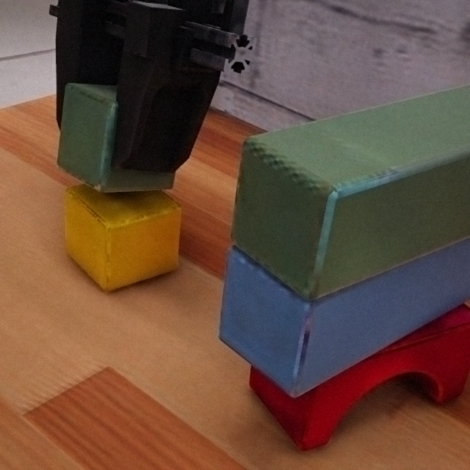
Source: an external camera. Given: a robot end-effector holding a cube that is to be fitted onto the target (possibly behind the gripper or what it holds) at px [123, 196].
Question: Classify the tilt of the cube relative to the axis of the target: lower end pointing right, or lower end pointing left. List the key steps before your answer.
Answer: Lower end at (114, 179)
10 mm back along its center line: (118, 150)
If it were straight, that would be at (115, 152)
The difference has a component of 3.3 px right
At about 3.06 px/mm, that's 3.3 / 3.06 = 1.1 mm
Its back end leans asin(1.1 / 10) = 6° that way, so its lower end points left
So: left
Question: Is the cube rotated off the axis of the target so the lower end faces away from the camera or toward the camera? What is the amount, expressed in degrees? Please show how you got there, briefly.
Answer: If it were straight, the cube would be seen about 62° from end-on
It's seen about 75° from end-on
Its back end leans 75 - 62 = 13° away from the camera, so its lower end points toward the camera
So: toward, 13°
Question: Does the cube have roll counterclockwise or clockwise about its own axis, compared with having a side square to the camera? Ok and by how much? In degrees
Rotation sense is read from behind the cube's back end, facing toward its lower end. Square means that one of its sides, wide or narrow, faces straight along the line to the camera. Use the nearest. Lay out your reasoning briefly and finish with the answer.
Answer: Across its lower end, its midline runs from (76, 180) to (150, 178)
Square to the camera, that would run from (70, 172) to (158, 185)
So it's rolled about 35° counterclockwise
So: counterclockwise, 35°
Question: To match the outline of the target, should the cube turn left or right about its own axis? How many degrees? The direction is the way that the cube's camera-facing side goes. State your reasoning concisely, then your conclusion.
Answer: Across its lower end, its midline runs from (76, 180) to (150, 178)
Matched to the target, that would run from (75, 180) to (151, 178)
So it's rolled about 2° right
So: left, 2°
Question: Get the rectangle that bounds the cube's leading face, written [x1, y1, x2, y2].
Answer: [54, 166, 175, 194]
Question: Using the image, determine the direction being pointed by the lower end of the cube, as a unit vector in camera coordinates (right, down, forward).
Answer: [-0.18, 0.94, 0.29]
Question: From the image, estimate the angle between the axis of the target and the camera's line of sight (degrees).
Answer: 61°
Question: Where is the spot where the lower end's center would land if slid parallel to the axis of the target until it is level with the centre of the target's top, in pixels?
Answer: (114, 195)
